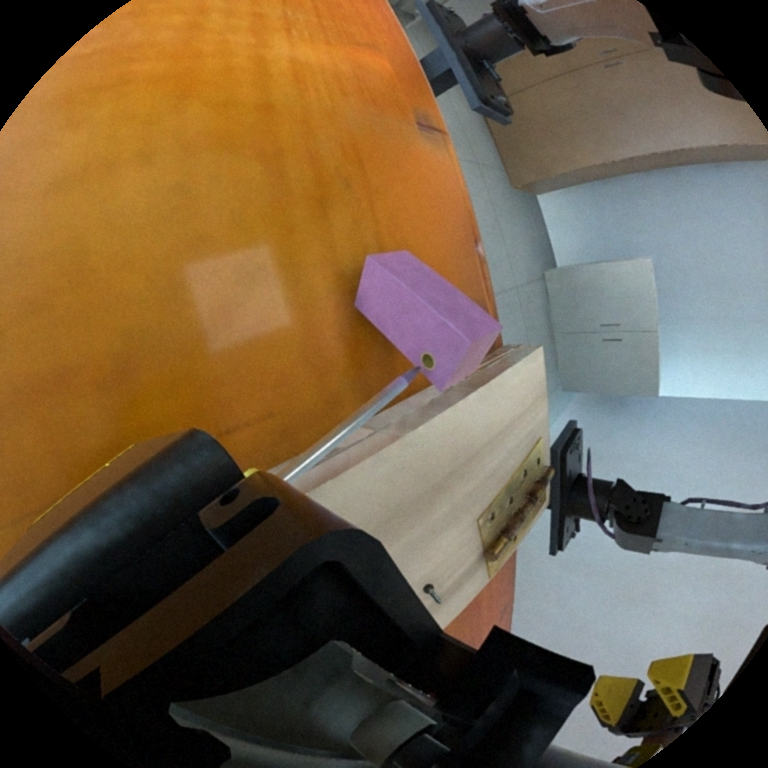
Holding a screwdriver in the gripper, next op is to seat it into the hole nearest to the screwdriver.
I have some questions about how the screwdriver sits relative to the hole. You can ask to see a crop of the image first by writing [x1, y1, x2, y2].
[370, 320, 470, 420]
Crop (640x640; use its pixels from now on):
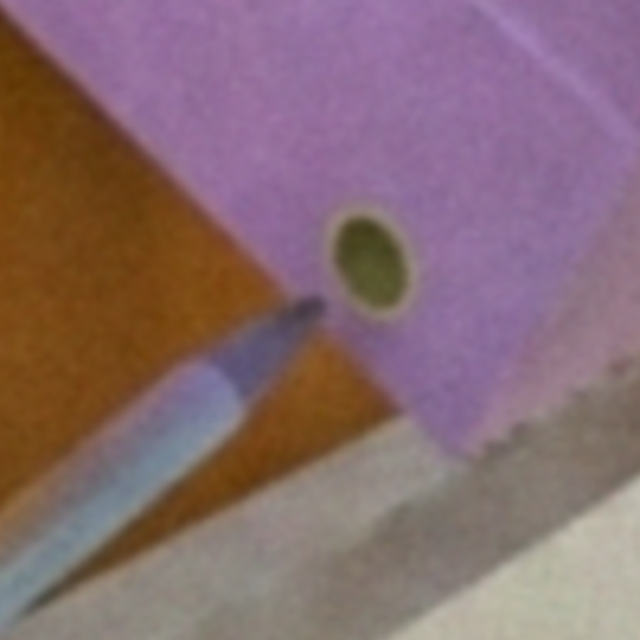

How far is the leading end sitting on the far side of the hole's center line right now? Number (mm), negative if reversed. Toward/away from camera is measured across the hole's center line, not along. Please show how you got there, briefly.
Leading end at [320, 304], hole at [370, 262]
Gap along the axis ≈ 2.9 mm
Pushed straight in, it lands at [348, 291]
Its miss has a component of 32.3 px farther from the camera
Scale that way ≈ 9.63 px/mm
Offset = 32.3 / 9.63 = 3.4 mm
Answer: 3.4

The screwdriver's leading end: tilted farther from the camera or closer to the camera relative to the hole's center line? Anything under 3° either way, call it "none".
none

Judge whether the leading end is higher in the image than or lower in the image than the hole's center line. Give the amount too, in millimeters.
lower, 1.1 mm

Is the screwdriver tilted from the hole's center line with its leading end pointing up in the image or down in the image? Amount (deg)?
up, 10°

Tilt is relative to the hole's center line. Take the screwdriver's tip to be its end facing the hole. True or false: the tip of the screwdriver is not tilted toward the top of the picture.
False

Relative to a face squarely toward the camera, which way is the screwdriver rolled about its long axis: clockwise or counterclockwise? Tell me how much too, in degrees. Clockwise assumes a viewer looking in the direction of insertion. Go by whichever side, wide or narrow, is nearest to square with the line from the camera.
Can't tell exactly from this view: somewhere between 1° counterclockwise and 29° counterclockwise. I'd look again from closer, or from another side.
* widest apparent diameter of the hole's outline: 99 px
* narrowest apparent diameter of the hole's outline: 67 px
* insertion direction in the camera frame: [0.74, -0.36, 0.56]
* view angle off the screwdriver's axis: 48°
